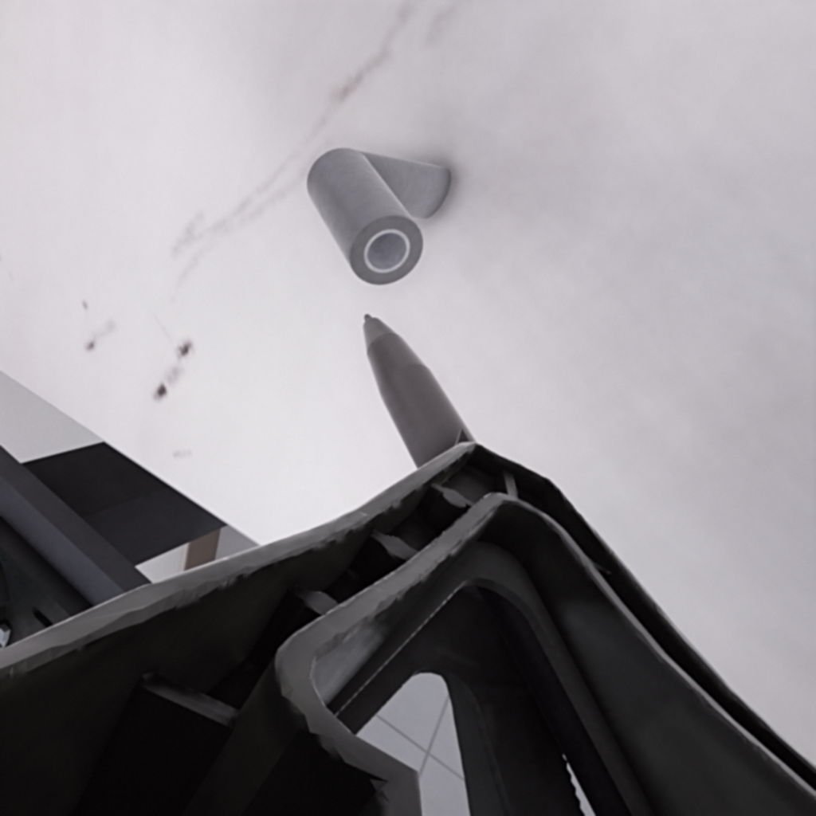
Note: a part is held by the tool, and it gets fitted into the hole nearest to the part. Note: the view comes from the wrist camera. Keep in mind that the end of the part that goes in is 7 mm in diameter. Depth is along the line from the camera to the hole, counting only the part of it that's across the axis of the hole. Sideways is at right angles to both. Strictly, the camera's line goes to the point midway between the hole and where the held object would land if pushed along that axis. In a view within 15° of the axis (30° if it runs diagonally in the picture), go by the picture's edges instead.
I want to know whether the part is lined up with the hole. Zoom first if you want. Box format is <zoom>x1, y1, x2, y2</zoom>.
<zoom>230, 150, 480, 400</zoom>
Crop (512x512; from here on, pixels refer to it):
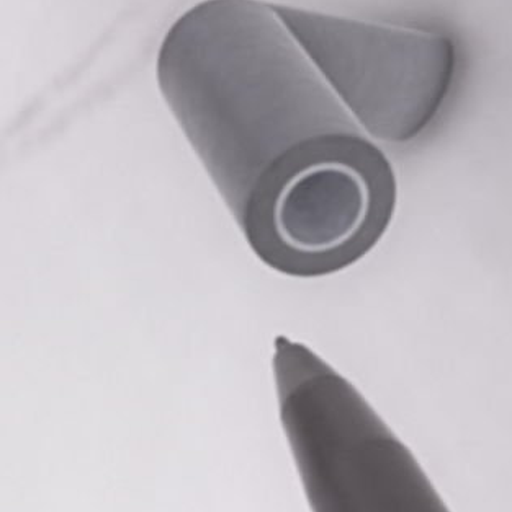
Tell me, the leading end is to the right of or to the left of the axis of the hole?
Left
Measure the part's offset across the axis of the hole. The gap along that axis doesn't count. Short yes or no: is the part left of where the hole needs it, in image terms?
Yes
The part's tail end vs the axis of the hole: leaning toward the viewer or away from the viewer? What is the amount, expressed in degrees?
3.5 degrees toward
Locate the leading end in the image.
(279, 339)
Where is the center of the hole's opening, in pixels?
(321, 208)
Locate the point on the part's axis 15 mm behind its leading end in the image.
(334, 435)
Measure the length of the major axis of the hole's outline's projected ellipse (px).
85
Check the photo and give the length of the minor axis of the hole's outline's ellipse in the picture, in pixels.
69
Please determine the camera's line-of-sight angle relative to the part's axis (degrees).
36.4
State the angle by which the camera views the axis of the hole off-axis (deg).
36.5
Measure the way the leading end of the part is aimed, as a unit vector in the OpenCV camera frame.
[-0.34, -0.61, 0.71]
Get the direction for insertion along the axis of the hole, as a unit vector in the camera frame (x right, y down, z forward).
[-0.36, -0.65, 0.67]
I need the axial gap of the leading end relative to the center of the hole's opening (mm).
16
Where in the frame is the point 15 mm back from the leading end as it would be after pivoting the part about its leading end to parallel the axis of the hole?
(338, 443)
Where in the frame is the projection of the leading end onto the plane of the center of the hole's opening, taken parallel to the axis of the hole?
(226, 246)
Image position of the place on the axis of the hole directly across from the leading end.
(381, 297)
